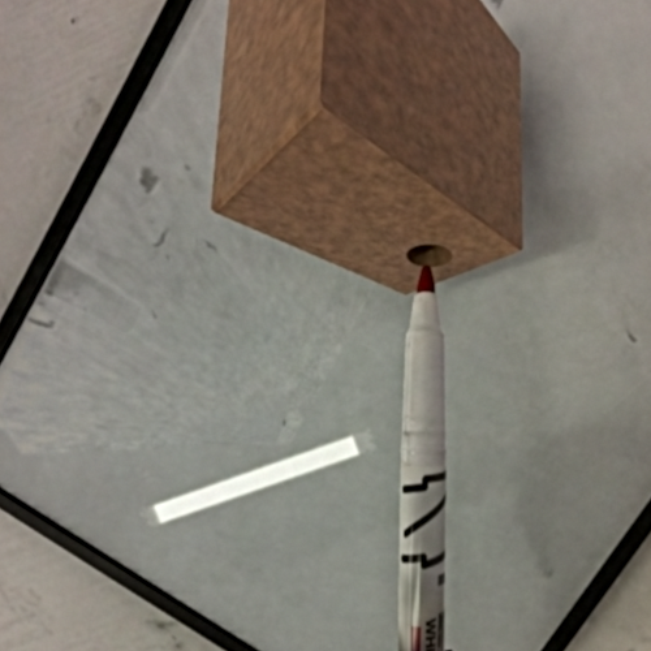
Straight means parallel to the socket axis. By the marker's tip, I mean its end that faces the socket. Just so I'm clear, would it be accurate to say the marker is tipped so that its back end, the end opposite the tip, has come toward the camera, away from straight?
No

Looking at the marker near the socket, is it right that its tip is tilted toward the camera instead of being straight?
Yes
